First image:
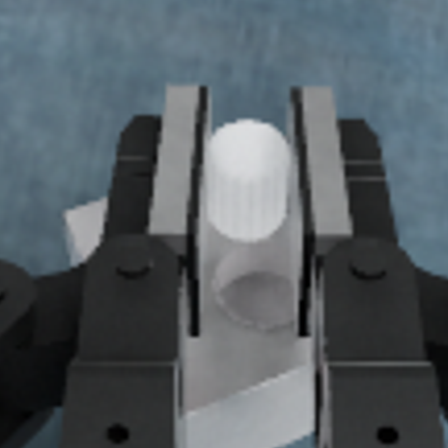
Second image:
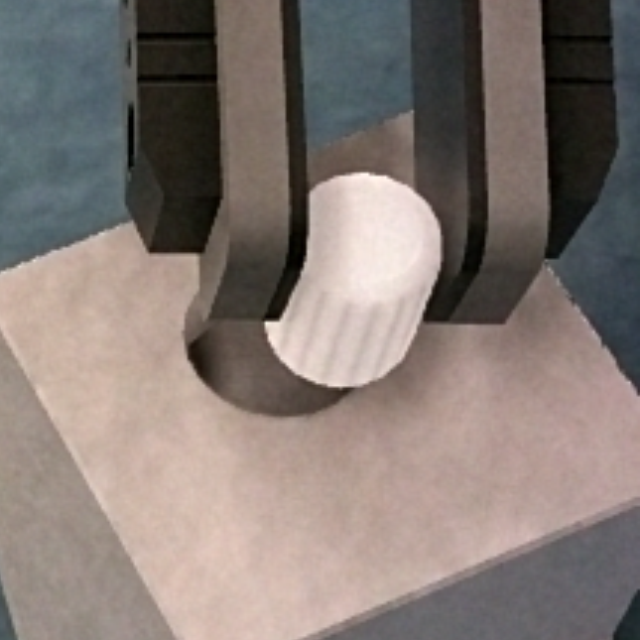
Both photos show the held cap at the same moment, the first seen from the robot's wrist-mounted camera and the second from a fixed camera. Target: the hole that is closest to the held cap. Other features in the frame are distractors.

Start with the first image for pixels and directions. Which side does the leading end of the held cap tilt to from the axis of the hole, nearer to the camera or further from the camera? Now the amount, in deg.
5 degrees nearer
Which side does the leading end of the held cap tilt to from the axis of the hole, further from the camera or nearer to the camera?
nearer
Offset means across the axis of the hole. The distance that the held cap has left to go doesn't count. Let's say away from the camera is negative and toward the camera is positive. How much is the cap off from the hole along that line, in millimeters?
-6.7 mm
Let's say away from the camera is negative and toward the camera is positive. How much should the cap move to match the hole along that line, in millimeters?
+6.7 mm
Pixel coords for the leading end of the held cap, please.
(246, 214)
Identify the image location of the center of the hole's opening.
(263, 283)
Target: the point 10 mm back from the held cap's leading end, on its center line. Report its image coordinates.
(247, 178)
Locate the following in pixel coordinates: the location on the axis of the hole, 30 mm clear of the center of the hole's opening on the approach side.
(269, 191)
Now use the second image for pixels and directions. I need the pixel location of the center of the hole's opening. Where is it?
(277, 336)
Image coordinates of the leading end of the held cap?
(335, 327)
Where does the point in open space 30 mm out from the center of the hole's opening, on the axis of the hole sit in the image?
(320, 163)
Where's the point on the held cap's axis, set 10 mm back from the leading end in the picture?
(352, 278)
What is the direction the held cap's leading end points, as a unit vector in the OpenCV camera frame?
[0.06, 0.42, 0.90]
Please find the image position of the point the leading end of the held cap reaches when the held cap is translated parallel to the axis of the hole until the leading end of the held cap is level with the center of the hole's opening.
(316, 397)
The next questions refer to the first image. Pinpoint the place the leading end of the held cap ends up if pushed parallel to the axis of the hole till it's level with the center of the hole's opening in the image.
(245, 252)
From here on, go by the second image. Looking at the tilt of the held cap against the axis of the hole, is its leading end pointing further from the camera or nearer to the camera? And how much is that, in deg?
5 degrees further
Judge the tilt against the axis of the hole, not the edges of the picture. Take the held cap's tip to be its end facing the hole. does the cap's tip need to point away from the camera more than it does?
no
